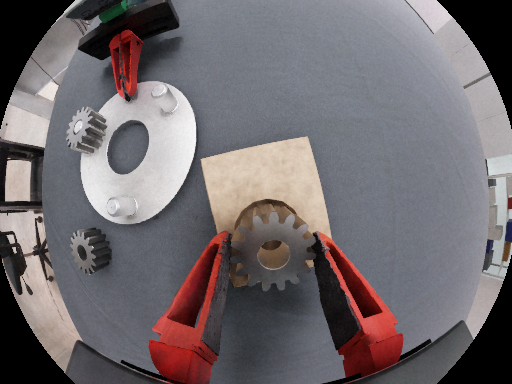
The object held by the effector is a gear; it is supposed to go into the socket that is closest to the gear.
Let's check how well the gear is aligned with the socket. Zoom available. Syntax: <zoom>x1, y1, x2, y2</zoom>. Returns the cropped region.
<zoom>210, 180, 340, 310</zoom>
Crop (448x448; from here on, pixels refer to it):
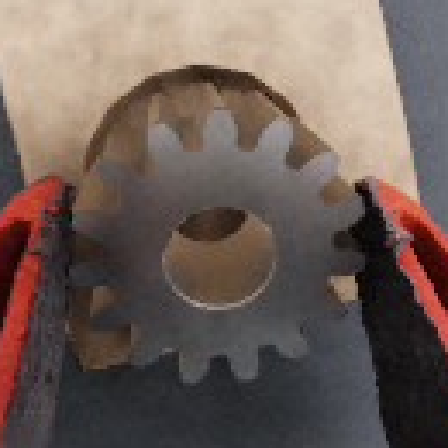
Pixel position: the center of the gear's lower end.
(207, 202)
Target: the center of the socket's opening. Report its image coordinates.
(202, 185)
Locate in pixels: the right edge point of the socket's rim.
(319, 181)
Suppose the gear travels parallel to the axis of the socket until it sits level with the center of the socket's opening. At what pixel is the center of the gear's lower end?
(204, 197)
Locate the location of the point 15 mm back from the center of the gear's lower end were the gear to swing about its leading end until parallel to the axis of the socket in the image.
(221, 222)
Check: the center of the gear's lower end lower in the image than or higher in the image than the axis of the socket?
lower
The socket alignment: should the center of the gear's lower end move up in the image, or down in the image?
up
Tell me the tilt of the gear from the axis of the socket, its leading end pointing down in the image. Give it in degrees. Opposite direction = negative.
-6.0
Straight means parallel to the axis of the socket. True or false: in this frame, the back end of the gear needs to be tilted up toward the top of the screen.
True
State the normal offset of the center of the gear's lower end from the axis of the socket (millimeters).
2.3 mm
